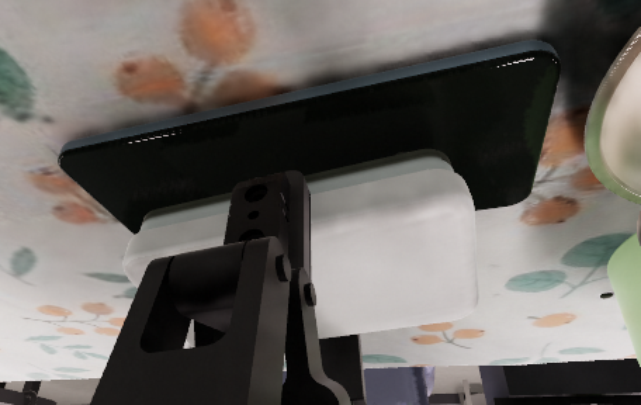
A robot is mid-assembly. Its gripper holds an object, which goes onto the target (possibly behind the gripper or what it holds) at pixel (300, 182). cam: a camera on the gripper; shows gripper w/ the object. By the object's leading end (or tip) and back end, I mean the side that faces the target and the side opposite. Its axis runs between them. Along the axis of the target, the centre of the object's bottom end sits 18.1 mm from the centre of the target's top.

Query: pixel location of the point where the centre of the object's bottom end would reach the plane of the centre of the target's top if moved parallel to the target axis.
(303, 199)
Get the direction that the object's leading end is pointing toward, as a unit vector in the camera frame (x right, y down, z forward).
[0.03, -0.69, 0.72]
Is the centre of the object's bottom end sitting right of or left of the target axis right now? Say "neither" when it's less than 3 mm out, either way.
neither
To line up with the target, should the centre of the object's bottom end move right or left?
left
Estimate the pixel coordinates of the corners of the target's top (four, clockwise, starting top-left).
(44, 157), (570, 46), (530, 205), (155, 255)
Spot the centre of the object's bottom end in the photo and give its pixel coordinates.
(304, 241)
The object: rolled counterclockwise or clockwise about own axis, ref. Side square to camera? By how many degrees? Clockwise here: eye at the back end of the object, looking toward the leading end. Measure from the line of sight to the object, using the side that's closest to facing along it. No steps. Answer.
counterclockwise, 16°
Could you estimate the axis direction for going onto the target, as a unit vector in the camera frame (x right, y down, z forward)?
[0.02, -0.83, 0.56]
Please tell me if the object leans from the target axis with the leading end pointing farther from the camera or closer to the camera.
farther
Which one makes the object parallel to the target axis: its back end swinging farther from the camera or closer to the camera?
farther
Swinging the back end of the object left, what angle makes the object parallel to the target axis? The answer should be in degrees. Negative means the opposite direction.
0
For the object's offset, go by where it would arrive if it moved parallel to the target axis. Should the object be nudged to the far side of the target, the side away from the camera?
No
